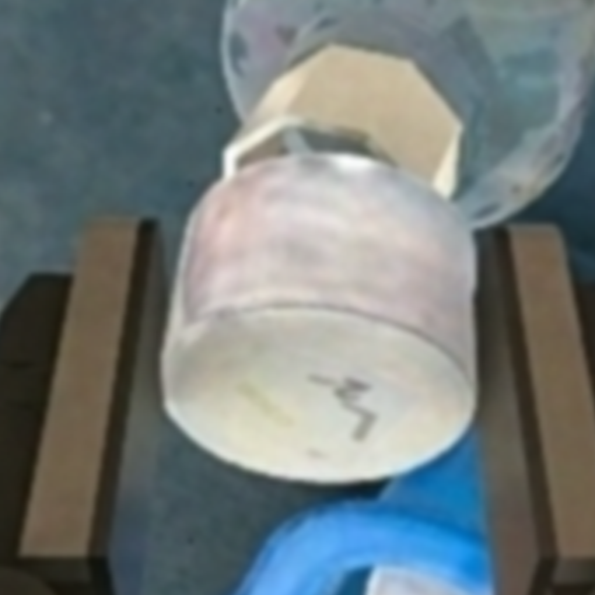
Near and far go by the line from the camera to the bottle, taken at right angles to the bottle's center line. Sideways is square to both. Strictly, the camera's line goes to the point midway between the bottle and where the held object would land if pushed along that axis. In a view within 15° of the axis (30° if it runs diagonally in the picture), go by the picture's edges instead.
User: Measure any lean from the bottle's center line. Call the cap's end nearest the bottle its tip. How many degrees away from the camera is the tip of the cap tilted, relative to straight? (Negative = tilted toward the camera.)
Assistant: -6°
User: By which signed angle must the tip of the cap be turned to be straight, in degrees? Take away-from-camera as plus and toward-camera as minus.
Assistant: +6°
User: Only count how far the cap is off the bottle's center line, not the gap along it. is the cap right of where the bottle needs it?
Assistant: yes
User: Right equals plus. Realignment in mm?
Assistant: -3 mm
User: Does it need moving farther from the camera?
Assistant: Yes.
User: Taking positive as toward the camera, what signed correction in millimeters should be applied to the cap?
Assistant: -4 mm
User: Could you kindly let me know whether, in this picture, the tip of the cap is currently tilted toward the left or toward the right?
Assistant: The tip is tilted toward the left.
